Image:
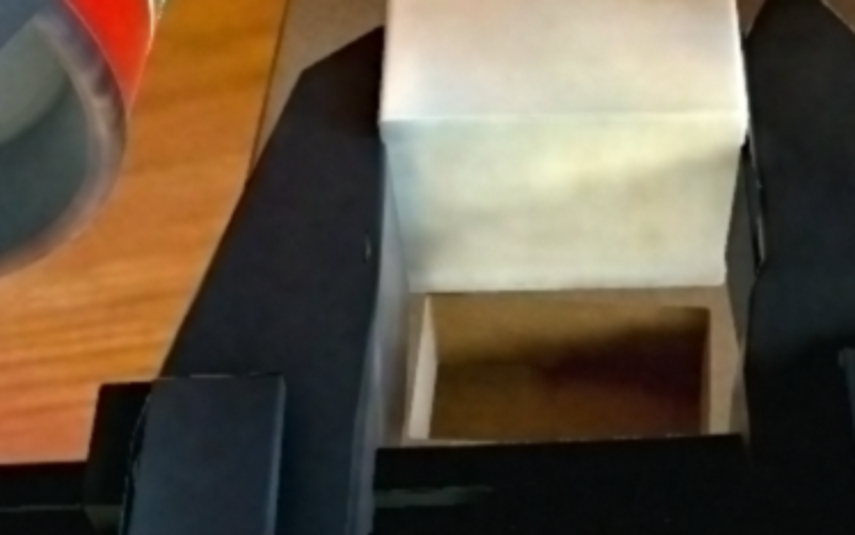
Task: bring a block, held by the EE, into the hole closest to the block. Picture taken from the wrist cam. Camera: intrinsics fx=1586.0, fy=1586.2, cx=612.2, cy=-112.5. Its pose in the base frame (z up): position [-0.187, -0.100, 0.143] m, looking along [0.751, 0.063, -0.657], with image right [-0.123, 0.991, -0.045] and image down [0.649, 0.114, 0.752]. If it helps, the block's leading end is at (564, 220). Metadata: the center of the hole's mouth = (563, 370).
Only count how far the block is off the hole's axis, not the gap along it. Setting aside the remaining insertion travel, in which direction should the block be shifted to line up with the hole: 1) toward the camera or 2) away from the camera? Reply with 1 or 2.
1
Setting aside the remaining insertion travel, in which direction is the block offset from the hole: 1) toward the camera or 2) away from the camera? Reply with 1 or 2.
2
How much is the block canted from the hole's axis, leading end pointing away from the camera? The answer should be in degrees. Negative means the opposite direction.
-1
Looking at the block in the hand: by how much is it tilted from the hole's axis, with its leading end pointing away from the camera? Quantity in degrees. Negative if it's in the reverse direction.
-1
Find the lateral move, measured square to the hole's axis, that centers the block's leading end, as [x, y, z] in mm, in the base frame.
[0.0, 0.2, 5.6]
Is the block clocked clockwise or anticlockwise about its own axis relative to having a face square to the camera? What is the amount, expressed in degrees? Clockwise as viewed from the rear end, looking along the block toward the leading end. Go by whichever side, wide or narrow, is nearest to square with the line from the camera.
0°
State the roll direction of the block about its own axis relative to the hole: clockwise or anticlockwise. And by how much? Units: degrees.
anticlockwise, 5°
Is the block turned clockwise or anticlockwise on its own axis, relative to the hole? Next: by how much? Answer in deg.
anticlockwise, 5°
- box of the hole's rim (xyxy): [407, 293, 710, 453]
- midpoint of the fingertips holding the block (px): (560, 62)
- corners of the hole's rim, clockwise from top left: (426, 293), (710, 307), (709, 453), (407, 437)
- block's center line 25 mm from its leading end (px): (563, 72)
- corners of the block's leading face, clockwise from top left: (413, 156), (712, 150), (724, 287), (405, 294)
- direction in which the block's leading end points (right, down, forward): [-0.02, 0.67, 0.74]
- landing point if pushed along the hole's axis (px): (565, 322)
